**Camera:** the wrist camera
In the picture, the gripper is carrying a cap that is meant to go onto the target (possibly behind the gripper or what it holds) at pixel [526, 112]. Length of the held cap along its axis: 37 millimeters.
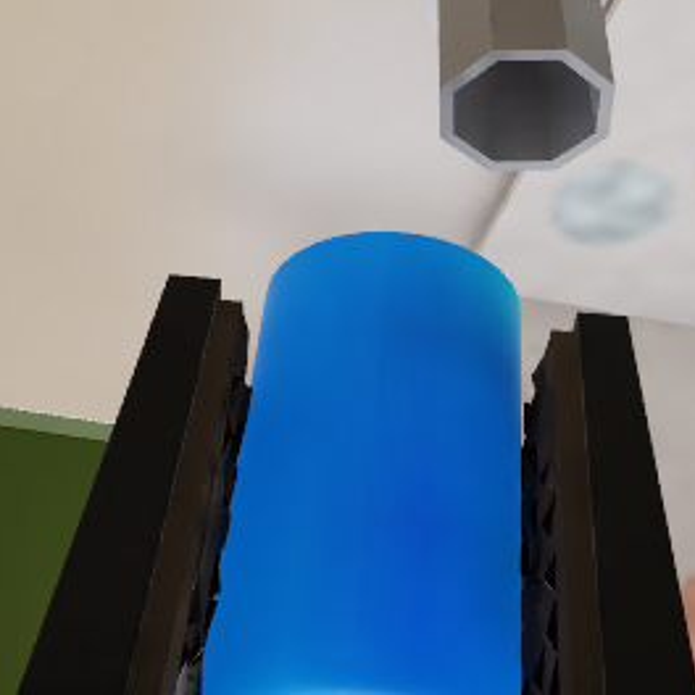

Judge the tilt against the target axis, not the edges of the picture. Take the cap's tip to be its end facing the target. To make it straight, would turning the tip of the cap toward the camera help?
No
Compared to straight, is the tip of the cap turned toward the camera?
Yes
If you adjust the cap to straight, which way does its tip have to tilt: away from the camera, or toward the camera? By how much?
Away from the camera, 2 degrees
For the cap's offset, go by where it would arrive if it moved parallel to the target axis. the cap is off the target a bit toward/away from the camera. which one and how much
away, 6.2 mm
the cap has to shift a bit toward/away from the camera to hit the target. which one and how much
toward, 6.2 mm
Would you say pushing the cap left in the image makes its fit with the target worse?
Yes
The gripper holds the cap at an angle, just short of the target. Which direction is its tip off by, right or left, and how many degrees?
Right, 3 degrees
